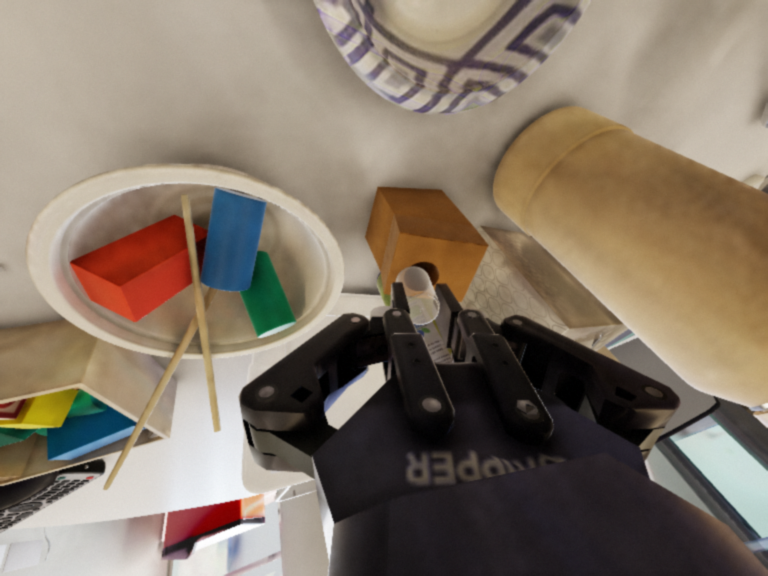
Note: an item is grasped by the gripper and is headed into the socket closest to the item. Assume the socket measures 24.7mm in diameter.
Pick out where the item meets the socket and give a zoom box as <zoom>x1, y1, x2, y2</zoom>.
<zoom>350, 260, 460, 370</zoom>
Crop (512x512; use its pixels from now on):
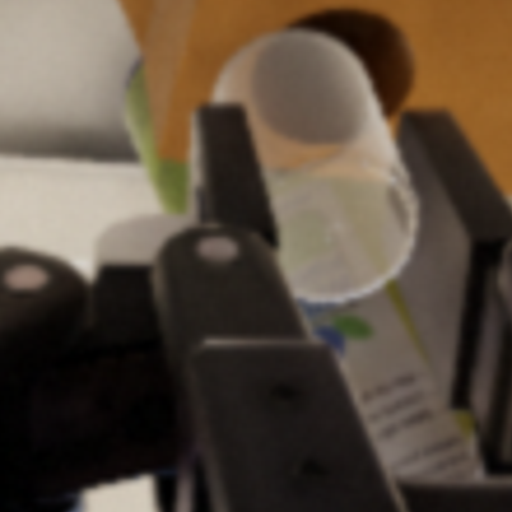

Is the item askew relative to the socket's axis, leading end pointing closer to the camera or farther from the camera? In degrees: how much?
farther, 11.4°
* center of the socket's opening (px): (333, 79)
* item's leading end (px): (291, 103)
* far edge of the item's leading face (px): (313, 169)
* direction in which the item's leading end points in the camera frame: [-0.05, -0.44, 0.90]
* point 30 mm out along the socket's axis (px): (378, 211)
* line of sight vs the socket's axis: 37.3°
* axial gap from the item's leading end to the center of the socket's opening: 5 mm
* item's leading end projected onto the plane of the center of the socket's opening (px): (285, 84)
